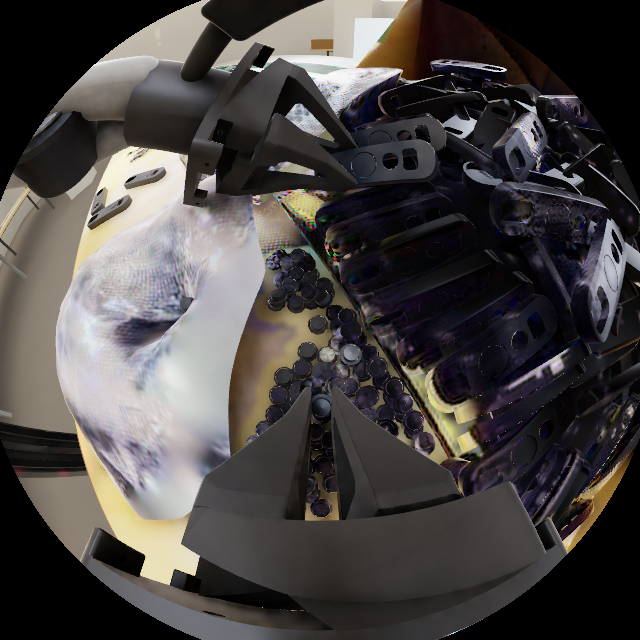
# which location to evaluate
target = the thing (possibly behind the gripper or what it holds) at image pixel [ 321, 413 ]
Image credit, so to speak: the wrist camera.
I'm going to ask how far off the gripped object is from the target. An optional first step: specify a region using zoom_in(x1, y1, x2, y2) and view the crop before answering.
zoom_in(260, 350, 360, 450)
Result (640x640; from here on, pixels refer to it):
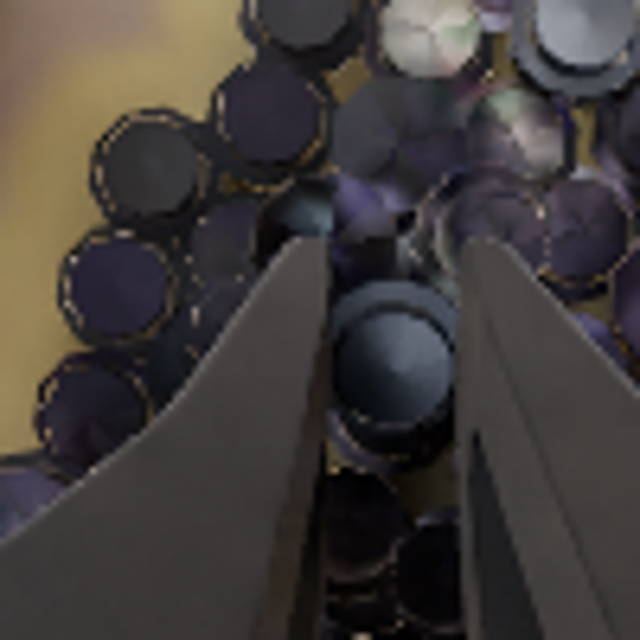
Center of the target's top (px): (391, 406)
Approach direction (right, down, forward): [0.01, 0.39, 0.92]
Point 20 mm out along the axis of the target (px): (389, 405)
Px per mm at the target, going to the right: 11.4
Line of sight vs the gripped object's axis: 14°
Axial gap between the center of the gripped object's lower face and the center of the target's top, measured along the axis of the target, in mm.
Can't tell exactly from nearly end-on: probably 0 to 12 mm. A side view would help.
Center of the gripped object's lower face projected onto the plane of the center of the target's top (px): (392, 359)
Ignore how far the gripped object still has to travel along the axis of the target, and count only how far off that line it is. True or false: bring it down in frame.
True
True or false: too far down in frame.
False
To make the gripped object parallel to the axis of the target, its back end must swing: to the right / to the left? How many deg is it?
Left, 2°
